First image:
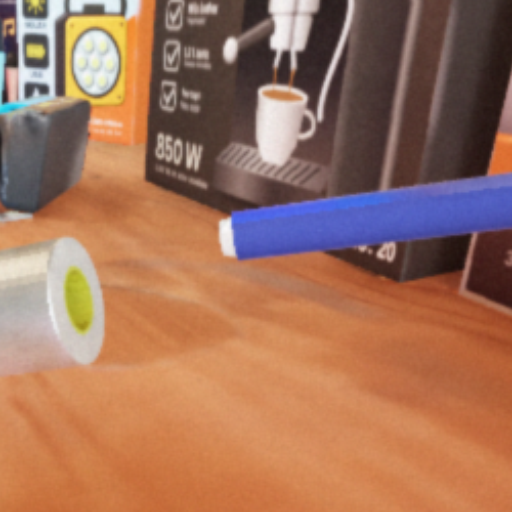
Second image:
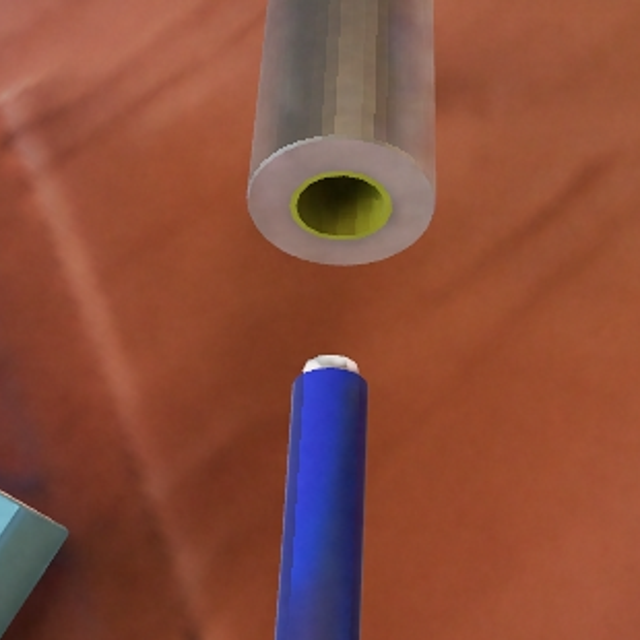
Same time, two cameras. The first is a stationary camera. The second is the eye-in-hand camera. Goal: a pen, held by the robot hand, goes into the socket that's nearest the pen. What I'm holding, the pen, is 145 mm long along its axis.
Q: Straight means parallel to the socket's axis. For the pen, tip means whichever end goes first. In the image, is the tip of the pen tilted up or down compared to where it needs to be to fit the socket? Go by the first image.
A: up
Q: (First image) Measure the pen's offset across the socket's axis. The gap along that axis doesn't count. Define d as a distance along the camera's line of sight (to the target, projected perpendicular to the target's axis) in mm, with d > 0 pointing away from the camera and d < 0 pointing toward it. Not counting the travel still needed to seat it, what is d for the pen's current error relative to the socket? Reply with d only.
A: -2
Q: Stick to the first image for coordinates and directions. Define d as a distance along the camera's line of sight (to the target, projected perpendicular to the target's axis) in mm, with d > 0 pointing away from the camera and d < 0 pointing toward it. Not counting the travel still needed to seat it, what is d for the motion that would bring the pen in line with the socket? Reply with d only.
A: 2
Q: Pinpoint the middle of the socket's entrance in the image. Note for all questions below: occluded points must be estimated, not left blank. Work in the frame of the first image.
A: [79, 300]
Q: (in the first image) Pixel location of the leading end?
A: [222, 238]
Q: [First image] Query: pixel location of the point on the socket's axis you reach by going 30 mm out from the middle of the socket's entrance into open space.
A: [215, 277]
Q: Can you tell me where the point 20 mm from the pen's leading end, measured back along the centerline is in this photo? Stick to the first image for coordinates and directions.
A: [330, 224]
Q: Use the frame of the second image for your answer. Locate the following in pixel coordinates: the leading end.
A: [331, 368]
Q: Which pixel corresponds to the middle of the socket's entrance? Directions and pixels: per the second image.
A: [340, 207]
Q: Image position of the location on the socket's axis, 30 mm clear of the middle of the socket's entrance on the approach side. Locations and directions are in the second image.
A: [332, 379]
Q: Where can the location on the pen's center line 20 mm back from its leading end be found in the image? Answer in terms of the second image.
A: [322, 517]
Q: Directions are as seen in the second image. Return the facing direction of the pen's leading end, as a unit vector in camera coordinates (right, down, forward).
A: [0.08, -0.89, 0.45]
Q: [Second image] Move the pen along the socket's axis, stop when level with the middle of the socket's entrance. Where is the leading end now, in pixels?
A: [341, 170]
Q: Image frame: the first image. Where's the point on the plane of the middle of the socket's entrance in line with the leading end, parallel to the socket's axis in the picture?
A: [68, 267]
